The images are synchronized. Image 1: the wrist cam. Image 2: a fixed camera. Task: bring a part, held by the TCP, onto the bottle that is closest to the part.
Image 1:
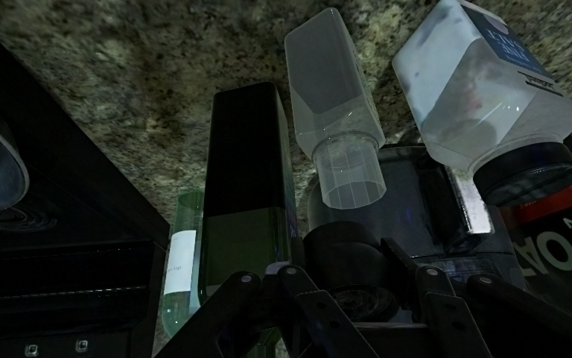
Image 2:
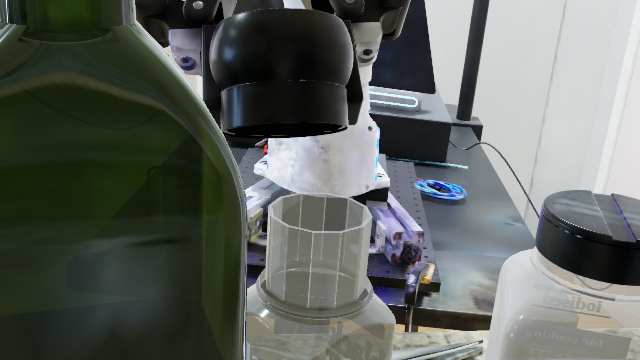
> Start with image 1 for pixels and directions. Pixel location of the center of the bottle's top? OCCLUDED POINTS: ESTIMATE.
(354, 195)
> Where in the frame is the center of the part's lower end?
(338, 248)
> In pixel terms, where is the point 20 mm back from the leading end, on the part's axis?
(344, 277)
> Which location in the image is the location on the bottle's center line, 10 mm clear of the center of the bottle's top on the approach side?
(357, 209)
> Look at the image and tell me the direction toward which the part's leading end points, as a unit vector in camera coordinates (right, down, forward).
[-0.01, -0.59, 0.81]
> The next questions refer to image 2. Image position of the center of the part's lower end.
(285, 131)
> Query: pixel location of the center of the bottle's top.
(320, 211)
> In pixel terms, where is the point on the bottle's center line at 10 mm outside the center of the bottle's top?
(321, 187)
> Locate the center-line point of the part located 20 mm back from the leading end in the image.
(282, 77)
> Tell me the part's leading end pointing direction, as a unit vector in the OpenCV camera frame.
[0.05, 1.00, -0.04]
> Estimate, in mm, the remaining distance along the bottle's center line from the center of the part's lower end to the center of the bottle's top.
33.2 mm
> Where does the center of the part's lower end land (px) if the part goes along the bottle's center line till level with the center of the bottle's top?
(280, 213)
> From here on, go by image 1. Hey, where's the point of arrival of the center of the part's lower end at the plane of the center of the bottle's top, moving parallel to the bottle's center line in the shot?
(329, 199)
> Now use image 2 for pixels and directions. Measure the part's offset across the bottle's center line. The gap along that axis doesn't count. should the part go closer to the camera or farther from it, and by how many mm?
farther from the camera, 4.9 mm
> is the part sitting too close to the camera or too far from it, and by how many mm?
too close to the camera, 4.9 mm
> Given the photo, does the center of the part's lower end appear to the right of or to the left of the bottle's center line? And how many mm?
15.3 mm left
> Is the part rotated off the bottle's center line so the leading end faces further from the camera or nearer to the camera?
nearer
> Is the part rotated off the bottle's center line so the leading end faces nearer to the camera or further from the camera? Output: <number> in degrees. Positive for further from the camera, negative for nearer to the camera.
-23
